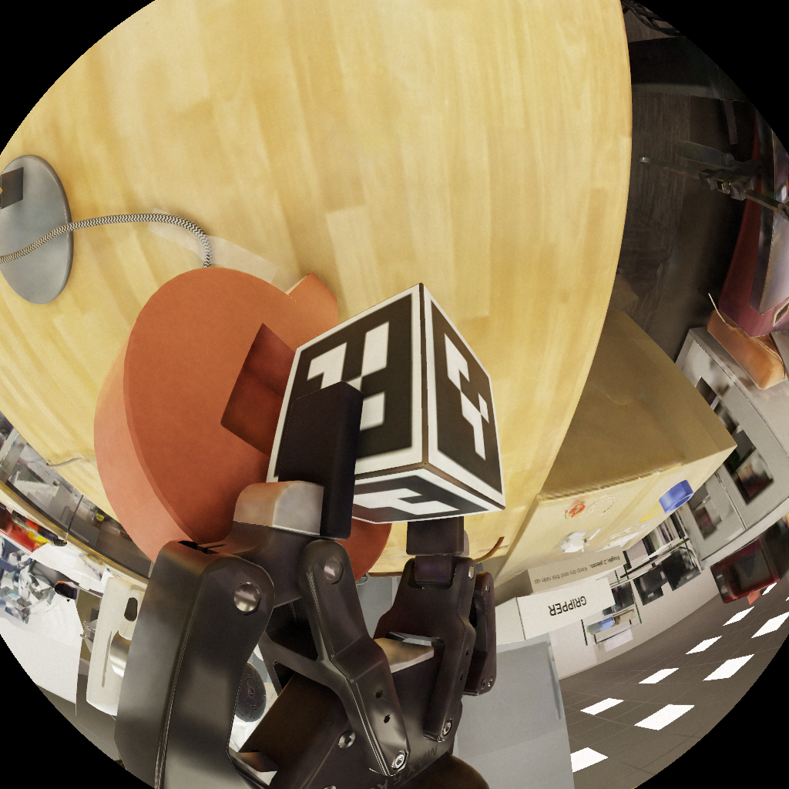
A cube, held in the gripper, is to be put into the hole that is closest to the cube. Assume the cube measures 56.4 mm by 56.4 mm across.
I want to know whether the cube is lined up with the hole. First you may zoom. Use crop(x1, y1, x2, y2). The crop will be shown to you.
crop(130, 280, 530, 680)
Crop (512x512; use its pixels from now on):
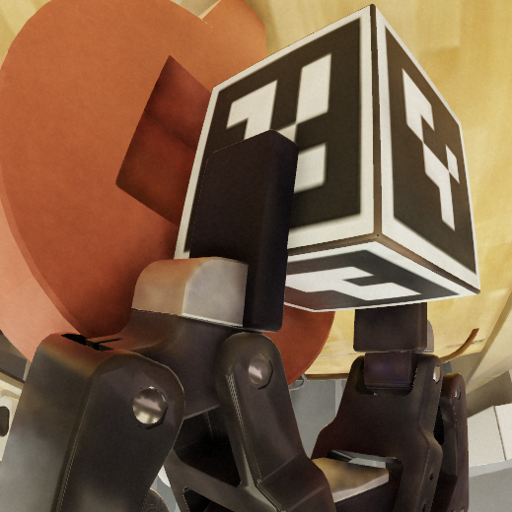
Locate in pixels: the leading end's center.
[262, 206]
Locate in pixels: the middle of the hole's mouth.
[215, 164]
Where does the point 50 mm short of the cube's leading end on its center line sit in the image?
[411, 165]
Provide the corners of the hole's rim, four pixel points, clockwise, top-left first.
[169, 54], [276, 151], [272, 282], [114, 184]
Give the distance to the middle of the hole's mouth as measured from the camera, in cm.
13.1 cm
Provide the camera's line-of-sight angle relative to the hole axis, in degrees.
54.3°
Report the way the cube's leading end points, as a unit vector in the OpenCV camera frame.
[-0.82, 0.28, 0.50]
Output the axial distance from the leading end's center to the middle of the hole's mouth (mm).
7.9 mm
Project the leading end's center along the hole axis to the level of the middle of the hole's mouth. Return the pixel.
[244, 215]
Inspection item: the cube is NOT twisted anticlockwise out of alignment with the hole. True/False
False
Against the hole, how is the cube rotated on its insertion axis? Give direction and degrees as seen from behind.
Anticlockwise 8.1°
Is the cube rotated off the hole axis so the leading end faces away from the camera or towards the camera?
away
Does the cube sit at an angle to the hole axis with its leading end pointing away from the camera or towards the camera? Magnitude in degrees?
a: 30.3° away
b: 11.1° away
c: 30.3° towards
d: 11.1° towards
b
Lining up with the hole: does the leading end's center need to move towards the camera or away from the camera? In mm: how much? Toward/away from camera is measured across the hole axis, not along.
towards, 0.2 mm
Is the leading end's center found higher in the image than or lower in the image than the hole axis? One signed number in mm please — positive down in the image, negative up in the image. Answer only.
18.8
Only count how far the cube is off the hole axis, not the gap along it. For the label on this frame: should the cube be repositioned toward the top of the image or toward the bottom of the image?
Top
